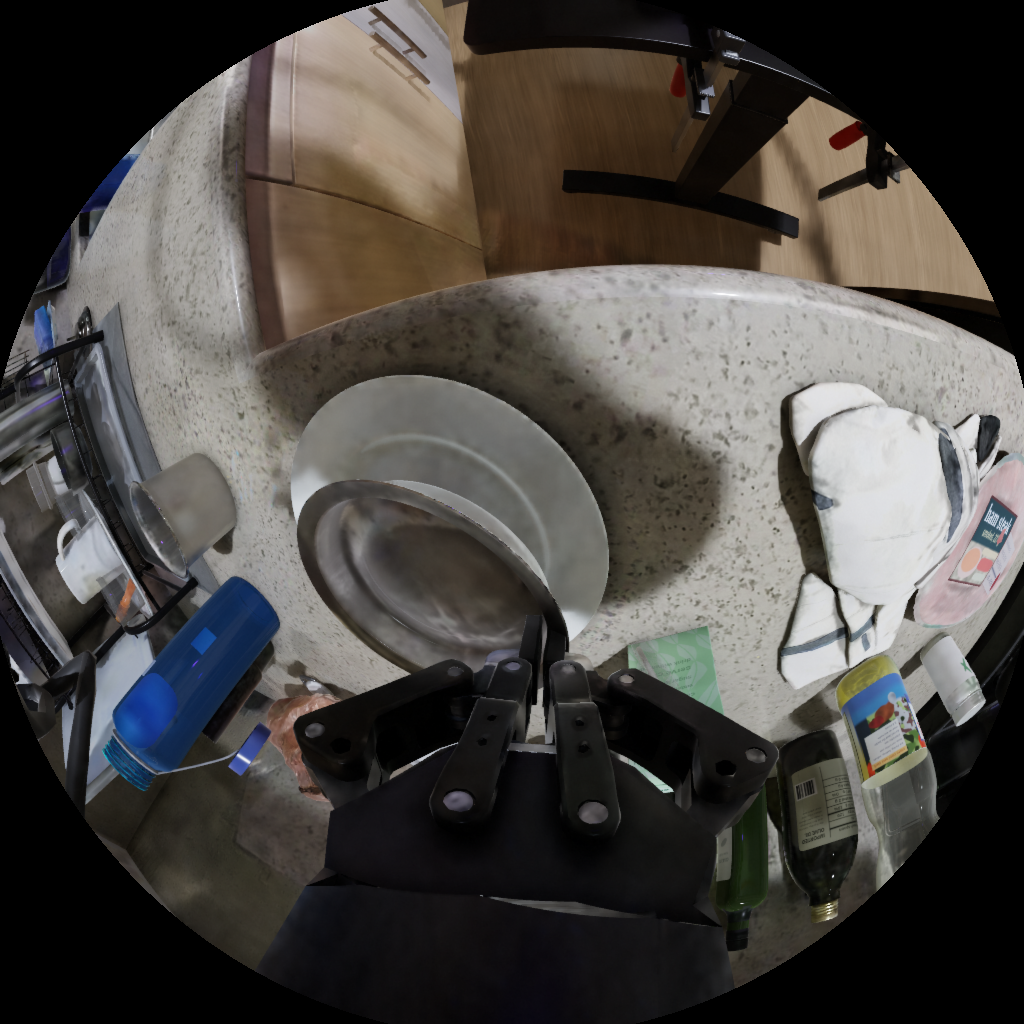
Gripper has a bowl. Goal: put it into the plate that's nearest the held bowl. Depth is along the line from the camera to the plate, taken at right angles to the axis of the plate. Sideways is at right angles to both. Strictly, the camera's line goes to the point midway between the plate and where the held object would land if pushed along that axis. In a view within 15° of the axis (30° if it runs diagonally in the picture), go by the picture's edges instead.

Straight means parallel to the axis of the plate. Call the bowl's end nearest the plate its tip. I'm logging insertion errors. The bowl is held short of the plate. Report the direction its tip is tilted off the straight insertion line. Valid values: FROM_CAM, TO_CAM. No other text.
TO_CAM
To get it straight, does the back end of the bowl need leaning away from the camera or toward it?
Toward the camera
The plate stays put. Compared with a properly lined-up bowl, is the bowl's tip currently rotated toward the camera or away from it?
The tip is rotated 5.0° toward the camera.
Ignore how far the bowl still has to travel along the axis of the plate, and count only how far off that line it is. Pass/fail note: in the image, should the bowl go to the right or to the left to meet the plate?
To the left
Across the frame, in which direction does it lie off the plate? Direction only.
right
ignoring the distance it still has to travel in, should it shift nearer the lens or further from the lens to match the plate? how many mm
further from the lens, 28.8 mm
